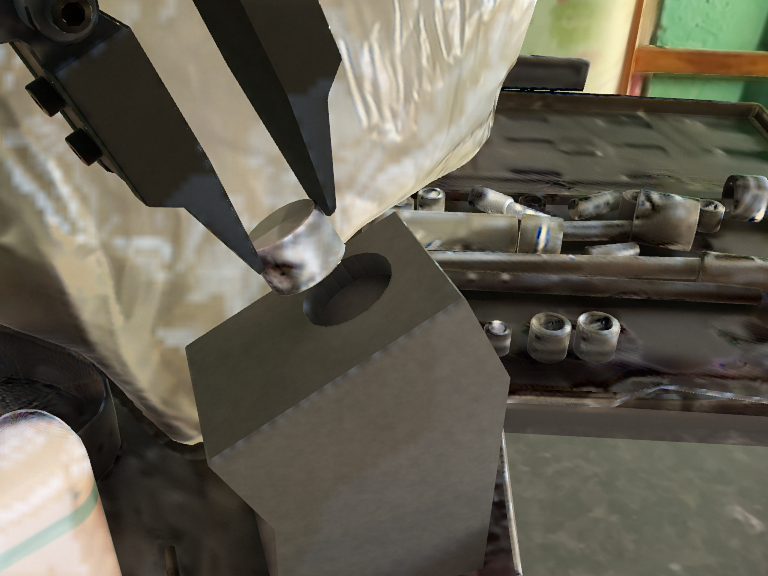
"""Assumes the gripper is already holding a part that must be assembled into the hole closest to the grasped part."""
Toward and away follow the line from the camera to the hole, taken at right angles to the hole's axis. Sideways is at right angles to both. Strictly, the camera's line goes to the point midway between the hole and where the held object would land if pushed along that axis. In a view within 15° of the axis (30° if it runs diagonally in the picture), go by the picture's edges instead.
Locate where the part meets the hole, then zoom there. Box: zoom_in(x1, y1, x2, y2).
zoom_in(240, 190, 480, 430)
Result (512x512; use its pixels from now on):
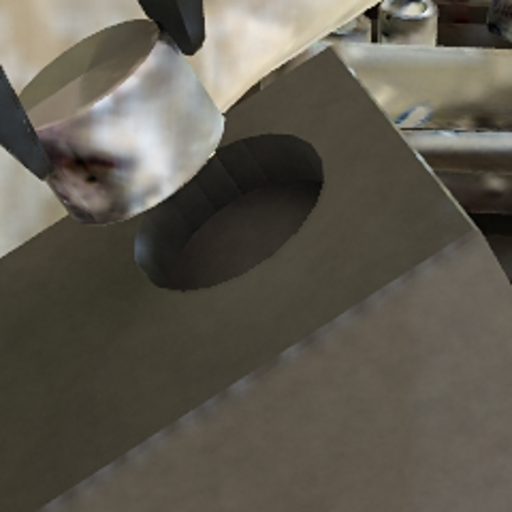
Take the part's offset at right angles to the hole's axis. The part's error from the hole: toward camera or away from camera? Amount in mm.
Toward camera, 4.5 mm.
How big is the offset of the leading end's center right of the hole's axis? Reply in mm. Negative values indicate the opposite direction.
-4.1
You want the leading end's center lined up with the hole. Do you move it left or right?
right
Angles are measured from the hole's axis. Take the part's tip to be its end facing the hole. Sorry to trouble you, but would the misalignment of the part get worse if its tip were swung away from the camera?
No
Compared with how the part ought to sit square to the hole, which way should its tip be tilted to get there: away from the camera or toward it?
Away from the camera
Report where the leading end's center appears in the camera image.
(149, 167)
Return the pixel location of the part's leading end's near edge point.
(170, 200)
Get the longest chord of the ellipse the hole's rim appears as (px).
214 px
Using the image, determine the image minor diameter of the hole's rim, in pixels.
120 px
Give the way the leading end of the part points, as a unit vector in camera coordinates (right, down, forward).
[0.48, 0.74, 0.47]
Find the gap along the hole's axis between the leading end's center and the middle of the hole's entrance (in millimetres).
12.6 mm
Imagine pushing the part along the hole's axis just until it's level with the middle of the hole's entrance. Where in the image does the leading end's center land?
(209, 251)
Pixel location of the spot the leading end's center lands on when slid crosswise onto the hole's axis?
(169, 125)
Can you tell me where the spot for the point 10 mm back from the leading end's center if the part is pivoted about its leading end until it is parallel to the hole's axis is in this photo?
(97, 95)
